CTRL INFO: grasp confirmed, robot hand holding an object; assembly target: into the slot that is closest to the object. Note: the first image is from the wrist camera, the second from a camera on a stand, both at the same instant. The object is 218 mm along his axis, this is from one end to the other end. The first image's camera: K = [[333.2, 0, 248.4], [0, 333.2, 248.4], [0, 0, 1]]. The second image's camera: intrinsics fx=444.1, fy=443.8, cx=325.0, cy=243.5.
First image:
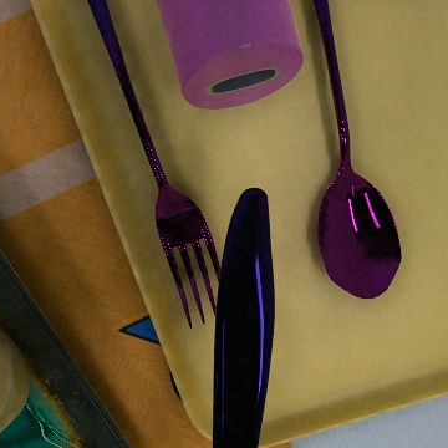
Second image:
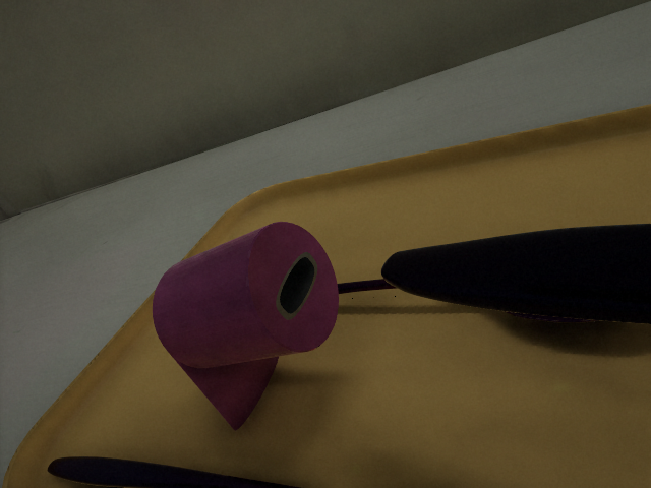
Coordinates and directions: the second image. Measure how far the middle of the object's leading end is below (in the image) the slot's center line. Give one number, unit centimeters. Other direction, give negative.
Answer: +0.2
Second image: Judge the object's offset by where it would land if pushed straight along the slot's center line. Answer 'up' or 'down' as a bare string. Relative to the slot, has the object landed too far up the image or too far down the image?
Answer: down
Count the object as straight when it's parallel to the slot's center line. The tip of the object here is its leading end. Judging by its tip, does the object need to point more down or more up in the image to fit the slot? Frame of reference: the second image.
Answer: down
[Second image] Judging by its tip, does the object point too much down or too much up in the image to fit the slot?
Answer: up
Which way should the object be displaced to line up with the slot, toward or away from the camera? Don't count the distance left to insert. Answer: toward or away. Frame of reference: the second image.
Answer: away
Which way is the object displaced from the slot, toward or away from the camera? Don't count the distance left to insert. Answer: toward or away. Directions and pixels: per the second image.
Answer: toward
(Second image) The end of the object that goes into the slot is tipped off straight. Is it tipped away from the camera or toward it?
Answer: away
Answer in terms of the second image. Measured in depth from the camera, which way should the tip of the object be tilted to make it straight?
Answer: Toward the camera
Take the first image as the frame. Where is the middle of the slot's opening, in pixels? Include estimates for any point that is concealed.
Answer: [243, 81]
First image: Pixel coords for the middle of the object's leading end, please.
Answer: [255, 187]
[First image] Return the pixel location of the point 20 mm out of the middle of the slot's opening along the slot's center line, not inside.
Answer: [261, 147]
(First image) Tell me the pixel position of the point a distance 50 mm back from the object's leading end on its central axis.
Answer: [242, 351]
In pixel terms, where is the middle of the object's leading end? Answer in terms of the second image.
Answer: [386, 266]
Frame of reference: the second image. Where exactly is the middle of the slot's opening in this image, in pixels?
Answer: [298, 284]
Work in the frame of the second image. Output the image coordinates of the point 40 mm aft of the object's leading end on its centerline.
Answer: [570, 269]
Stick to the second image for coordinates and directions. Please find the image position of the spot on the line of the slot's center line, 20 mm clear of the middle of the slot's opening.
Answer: [356, 267]
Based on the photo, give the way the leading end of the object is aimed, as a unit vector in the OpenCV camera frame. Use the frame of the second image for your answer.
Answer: [-0.62, 0.03, 0.79]
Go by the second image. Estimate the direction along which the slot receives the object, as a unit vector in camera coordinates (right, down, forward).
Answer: [-0.77, 0.26, 0.59]
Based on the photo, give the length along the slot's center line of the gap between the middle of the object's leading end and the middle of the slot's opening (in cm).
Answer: 3.1 cm
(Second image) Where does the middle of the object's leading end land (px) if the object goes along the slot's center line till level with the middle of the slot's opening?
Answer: [288, 293]
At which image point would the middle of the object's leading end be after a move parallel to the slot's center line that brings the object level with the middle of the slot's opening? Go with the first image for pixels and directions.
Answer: [226, 83]
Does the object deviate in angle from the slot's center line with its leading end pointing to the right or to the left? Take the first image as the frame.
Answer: right
